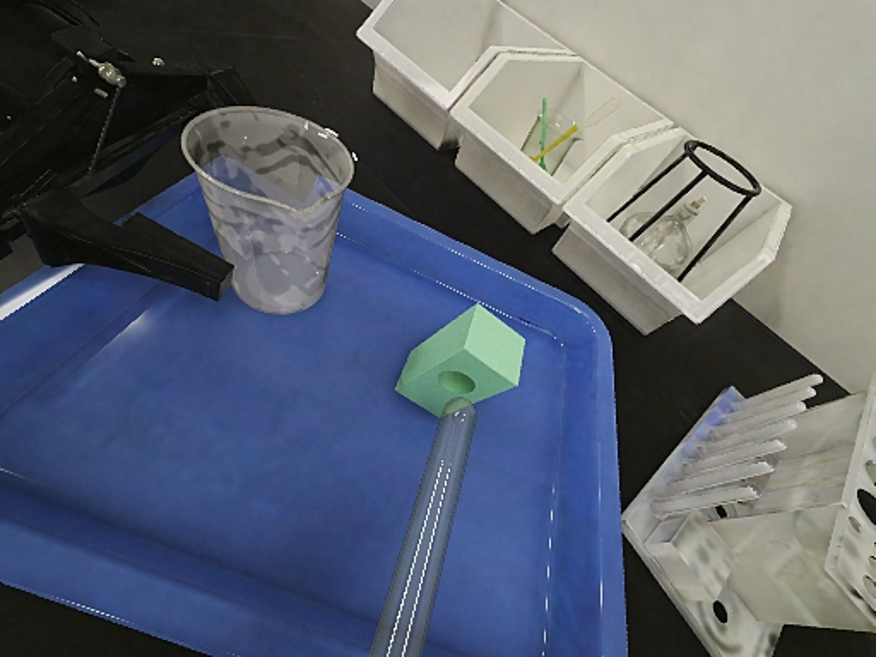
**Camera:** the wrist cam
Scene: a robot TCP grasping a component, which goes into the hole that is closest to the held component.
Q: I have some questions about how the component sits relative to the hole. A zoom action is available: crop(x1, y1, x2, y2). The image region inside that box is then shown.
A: crop(360, 330, 570, 540)
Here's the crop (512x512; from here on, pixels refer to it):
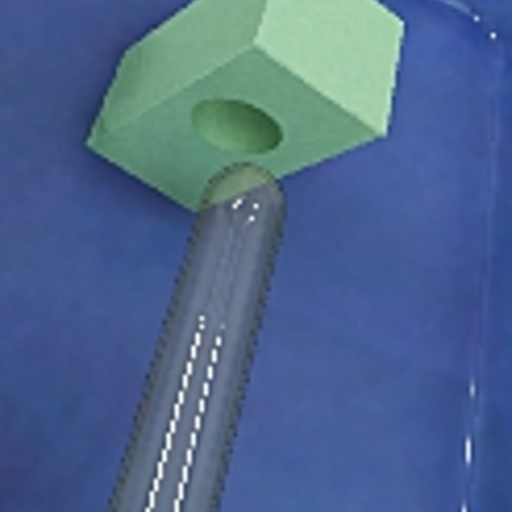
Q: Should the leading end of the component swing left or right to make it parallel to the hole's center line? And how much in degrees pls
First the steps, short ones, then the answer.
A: Leading end at (253, 170)
50 mm back along its center line: (193, 396)
If it were straight, that would be at (192, 396)
The difference has a component of 0.9 px right
At about 5.34 px/mm, that's 0.9 / 5.34 = 0.2 mm
Its rear end leans asin(0.2 / 50) = 0° that way
Answer: 0 deg
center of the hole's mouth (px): (235, 127)
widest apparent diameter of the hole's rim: 95 px
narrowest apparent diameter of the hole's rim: 50 px
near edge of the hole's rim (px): (242, 101)
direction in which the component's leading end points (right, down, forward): [0.27, -0.73, 0.63]
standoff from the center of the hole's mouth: 9.4 mm
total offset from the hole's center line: 6.6 mm
